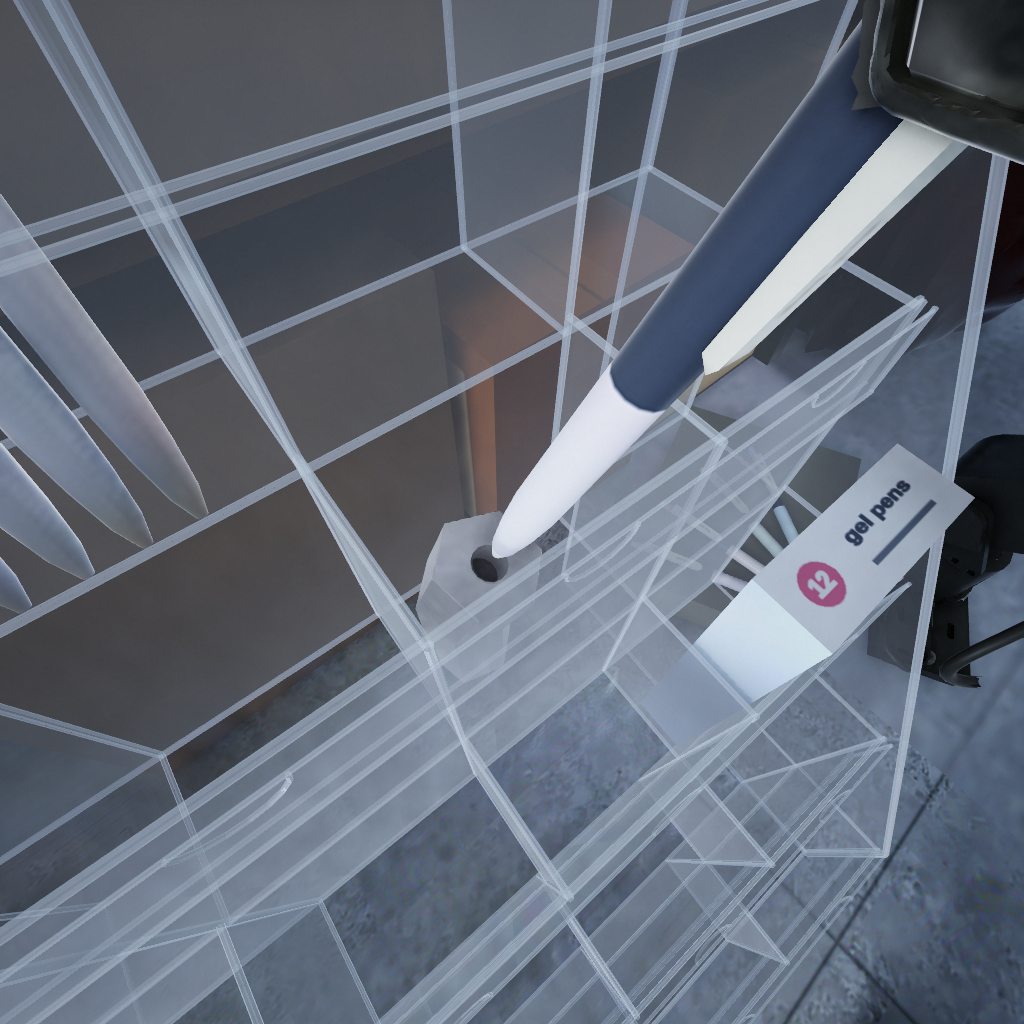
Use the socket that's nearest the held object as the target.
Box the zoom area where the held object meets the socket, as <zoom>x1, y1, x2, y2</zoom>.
<zoom>440, 510, 560, 630</zoom>
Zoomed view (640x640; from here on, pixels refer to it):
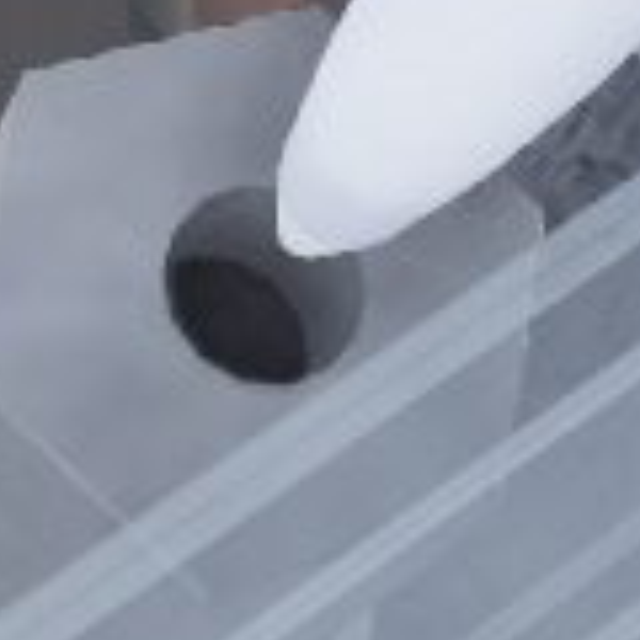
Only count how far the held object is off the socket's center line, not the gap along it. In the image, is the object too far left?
No
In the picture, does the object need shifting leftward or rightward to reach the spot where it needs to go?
It needs shifting leftward.
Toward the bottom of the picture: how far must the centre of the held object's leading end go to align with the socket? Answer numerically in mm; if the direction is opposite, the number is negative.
2.4
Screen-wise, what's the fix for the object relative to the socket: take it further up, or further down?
Take it further down on the screen.
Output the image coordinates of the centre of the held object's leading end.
(303, 232)
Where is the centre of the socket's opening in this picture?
(265, 283)
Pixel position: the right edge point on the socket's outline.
(366, 293)
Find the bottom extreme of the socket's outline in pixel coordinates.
(263, 385)
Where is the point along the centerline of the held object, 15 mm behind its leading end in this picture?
(400, 116)
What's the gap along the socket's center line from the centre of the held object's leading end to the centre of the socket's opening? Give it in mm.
1.2 mm
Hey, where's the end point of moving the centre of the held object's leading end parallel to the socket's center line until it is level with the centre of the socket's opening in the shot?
(296, 240)
